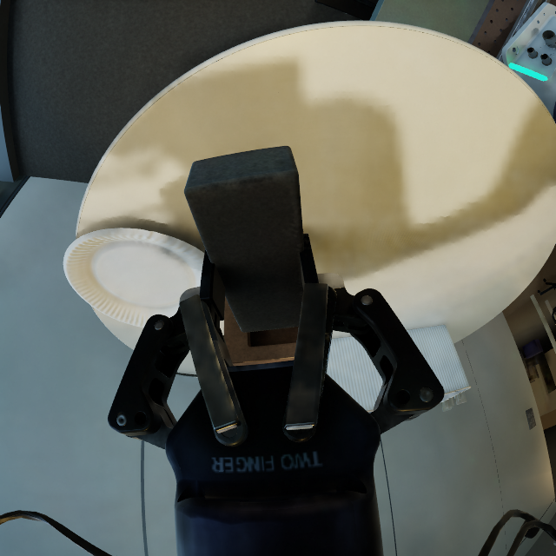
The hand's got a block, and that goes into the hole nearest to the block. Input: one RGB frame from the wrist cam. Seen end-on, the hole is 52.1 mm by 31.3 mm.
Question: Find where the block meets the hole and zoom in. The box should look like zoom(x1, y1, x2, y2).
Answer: zoom(120, 80, 460, 420)
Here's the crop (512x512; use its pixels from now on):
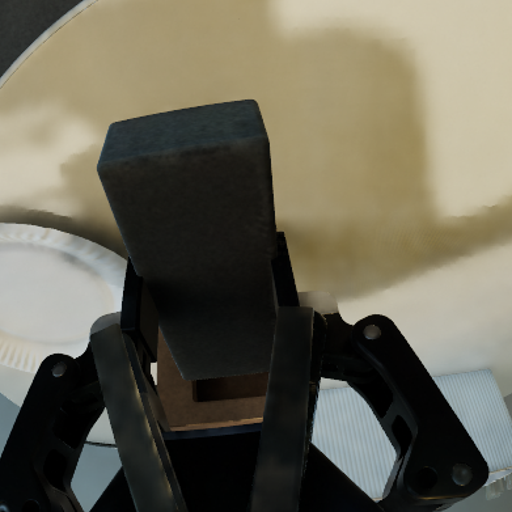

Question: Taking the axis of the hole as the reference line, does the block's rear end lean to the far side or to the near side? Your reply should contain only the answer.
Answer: far side

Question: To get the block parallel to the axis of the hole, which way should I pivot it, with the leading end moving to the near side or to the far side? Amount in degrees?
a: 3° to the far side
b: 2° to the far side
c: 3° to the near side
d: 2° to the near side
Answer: a

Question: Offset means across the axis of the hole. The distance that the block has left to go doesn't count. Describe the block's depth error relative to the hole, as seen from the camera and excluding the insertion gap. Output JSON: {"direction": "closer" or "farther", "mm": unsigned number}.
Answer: {"direction": "closer", "mm": 2.3}

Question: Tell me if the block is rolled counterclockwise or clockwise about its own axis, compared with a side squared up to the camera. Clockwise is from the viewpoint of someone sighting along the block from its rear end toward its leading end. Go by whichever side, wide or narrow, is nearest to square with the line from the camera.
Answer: clockwise
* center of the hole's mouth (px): x=237, y=373
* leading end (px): x=230, y=353
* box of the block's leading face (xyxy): [182, 324, 283, 383]
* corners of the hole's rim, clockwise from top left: x=190, y=354, x=279, y=344, x=286, y=393, x=192, y=403
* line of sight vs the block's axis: 32°
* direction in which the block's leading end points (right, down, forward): [0.10, 0.62, 0.78]
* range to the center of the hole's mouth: 24.3 cm
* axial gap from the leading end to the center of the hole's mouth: 28.7 mm
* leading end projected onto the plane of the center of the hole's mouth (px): x=236, y=377
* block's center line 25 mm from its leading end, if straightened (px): x=225, y=327
